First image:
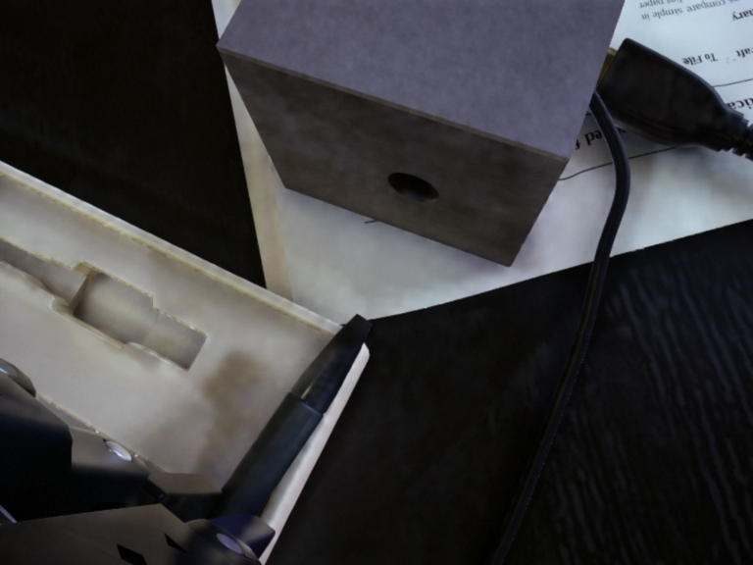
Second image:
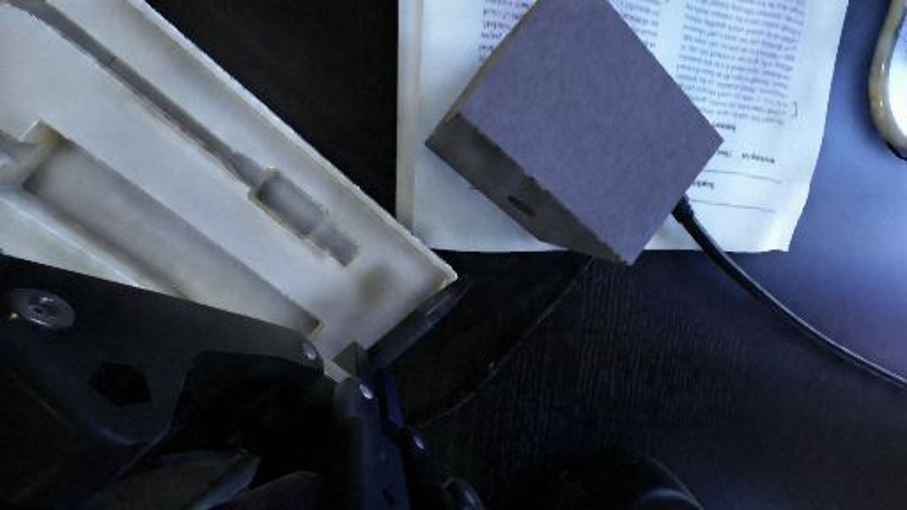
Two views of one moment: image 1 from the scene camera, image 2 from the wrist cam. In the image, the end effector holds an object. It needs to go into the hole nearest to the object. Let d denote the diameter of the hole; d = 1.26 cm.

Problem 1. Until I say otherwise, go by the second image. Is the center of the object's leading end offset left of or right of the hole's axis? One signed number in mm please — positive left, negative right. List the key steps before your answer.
Leading end at (470, 278), hole at (522, 206)
Gap along the axis ≈ 32.0 mm
Pushed straight in, it lands at (522, 208)
Its miss has a component of 0.9 px right
Scale that way ≈ 2.75 px/mm
Offset = 0.9 / 2.75 = 0.3 mm
Answer: -0.3
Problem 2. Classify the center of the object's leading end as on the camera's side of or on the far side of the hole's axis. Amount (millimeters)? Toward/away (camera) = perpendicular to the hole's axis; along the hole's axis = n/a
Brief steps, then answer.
The second image: leading end at (470, 278), hole at (522, 206)
The first image: leading end at (364, 318), hole at (413, 188)
Let g be the gap along the axis, d the offset away from the second image's camera, and s the offset to the right in the second image
s ≈ 0.3 mm
In the second image it looks 31.6 mm out along the axis: 0.98 g + 0.22 d = 31.6
In the first image it looks 1.1 mm across the axis (right is positive): 0.5 d + 0.86 s = 1.1
Solving: g = 31.9 mm, d = 1.7 mm
Answer: far side, 1.7 mm
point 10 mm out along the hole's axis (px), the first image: (397, 226)
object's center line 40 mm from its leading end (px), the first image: (255, 477)
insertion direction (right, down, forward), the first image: [0.38, -0.90, 0.24]
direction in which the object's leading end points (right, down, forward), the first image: [0.56, -0.82, 0.13]
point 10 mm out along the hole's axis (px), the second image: (505, 228)
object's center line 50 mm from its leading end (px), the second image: (366, 366)
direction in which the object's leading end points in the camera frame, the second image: [0.76, -0.65, 0.00]
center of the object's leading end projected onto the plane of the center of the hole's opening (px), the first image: (417, 192)
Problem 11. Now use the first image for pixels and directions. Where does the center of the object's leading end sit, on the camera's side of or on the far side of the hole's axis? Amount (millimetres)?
far side, 1.3 mm
